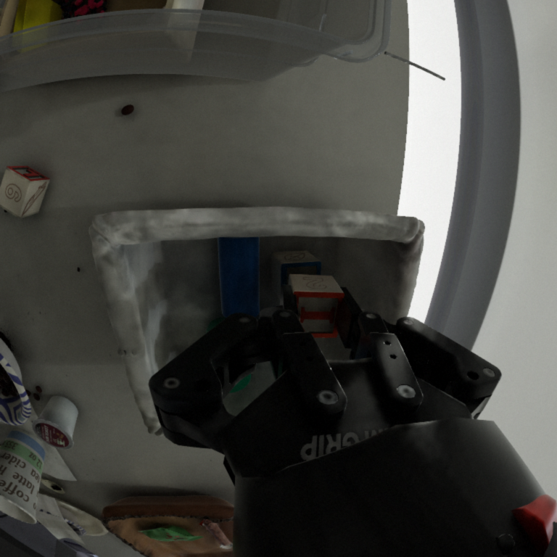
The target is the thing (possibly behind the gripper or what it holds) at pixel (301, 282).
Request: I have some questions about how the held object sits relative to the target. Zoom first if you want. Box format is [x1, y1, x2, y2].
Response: [250, 230, 360, 340]
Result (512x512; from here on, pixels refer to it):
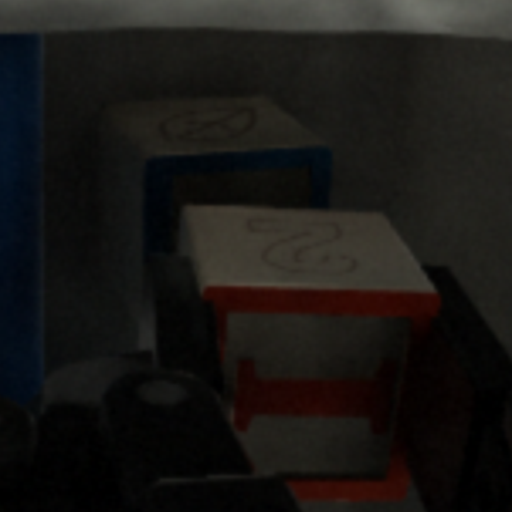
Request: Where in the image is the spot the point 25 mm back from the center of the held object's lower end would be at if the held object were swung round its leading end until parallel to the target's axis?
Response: (341, 384)
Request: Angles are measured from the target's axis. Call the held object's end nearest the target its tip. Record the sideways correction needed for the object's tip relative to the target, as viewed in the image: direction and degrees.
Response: Left, 12°
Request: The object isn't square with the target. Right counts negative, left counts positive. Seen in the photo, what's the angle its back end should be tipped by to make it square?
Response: -12°
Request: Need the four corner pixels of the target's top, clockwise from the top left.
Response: (144, 157), (334, 143), (323, 320), (142, 340)
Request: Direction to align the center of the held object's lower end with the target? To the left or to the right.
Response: Left
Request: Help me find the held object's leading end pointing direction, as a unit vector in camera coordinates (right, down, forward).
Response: [-0.04, -0.35, 0.94]
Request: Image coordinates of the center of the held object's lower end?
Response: (274, 305)
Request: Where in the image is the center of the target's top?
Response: (238, 242)
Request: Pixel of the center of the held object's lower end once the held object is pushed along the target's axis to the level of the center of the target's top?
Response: (243, 267)
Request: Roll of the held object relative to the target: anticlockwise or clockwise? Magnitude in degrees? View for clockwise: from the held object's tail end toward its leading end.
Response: Clockwise, 3°
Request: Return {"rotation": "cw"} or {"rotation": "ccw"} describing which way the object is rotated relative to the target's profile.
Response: {"rotation": "cw"}
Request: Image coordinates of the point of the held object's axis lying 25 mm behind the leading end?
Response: (303, 384)
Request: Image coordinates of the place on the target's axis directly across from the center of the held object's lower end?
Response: (269, 278)
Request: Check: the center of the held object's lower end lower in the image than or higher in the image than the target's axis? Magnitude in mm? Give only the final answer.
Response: Lower, 4.3 mm
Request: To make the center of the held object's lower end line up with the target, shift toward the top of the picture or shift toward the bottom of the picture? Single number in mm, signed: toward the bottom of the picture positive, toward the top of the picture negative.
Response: -4.3
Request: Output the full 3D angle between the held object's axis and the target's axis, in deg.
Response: 12°
